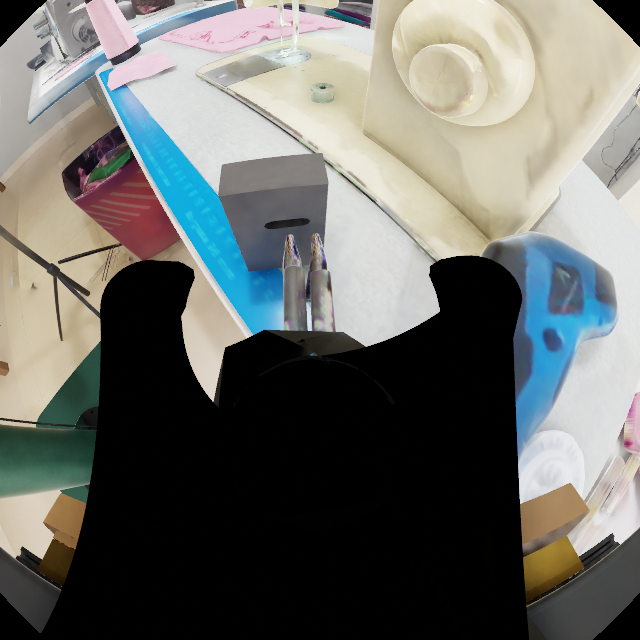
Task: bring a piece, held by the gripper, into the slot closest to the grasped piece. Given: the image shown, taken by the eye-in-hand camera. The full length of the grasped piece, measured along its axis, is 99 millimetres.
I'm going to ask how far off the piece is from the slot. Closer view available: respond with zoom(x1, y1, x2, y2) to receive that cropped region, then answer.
zoom(200, 180, 390, 370)
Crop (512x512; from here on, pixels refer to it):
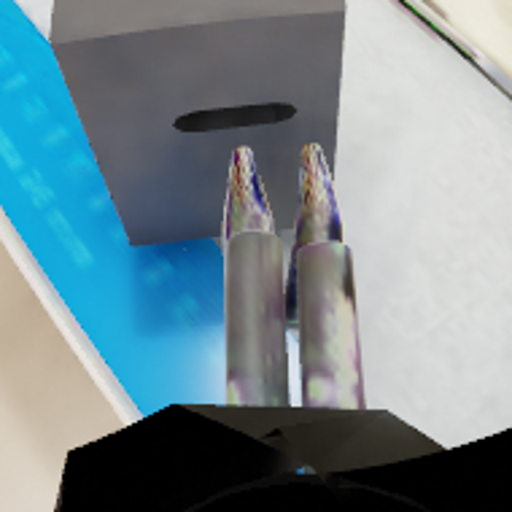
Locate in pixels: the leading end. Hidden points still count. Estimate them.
(276, 146)
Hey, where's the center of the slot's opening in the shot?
(235, 117)
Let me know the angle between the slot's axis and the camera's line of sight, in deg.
52
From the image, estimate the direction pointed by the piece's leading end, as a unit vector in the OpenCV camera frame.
[-0.06, -0.94, 0.33]
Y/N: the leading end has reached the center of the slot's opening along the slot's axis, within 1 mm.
No
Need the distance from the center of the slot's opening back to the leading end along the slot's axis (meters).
0.0060
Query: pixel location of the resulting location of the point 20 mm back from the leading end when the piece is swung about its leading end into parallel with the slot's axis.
(291, 268)
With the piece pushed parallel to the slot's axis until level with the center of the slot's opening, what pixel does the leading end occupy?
(273, 113)
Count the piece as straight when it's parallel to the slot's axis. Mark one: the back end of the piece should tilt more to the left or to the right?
right
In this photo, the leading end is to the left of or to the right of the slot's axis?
Right
